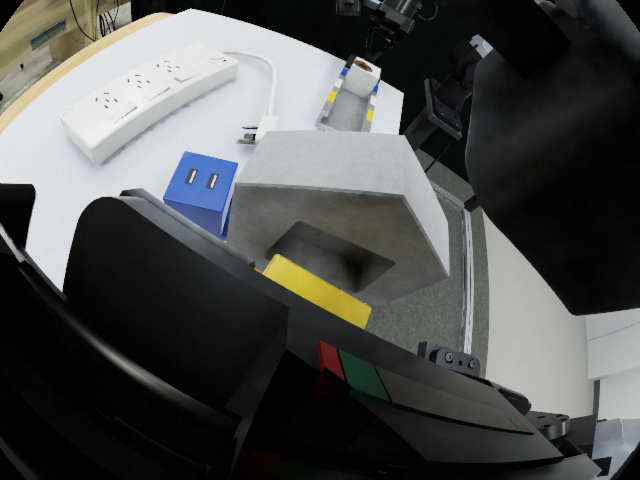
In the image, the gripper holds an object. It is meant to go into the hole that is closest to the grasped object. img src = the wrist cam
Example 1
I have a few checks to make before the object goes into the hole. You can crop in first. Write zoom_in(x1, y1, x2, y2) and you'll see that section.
zoom_in(210, 140, 470, 400)
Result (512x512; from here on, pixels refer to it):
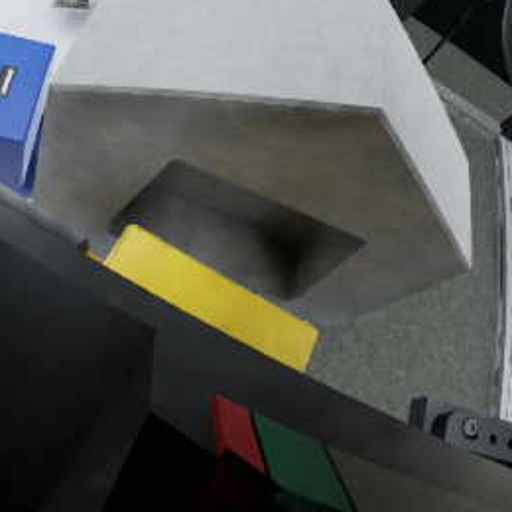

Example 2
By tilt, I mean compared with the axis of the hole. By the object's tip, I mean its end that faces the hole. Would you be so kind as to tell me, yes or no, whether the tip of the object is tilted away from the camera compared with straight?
No

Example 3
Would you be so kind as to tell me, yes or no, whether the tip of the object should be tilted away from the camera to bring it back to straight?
Yes

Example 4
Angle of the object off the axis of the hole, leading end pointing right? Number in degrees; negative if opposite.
10.8

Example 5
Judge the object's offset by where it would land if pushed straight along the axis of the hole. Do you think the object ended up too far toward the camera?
No

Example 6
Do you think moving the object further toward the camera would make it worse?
No
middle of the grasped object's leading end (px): (196, 295)
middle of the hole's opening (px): (232, 241)
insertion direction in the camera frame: [0.23, -0.83, 0.51]
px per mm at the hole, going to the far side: 1.9
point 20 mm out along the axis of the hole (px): (213, 320)
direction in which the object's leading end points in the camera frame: [0.41, -0.79, 0.45]

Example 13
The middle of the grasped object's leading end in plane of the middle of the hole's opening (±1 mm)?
no
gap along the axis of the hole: 13.8 mm
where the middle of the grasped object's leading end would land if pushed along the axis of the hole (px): (210, 243)
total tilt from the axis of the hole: 11.3°
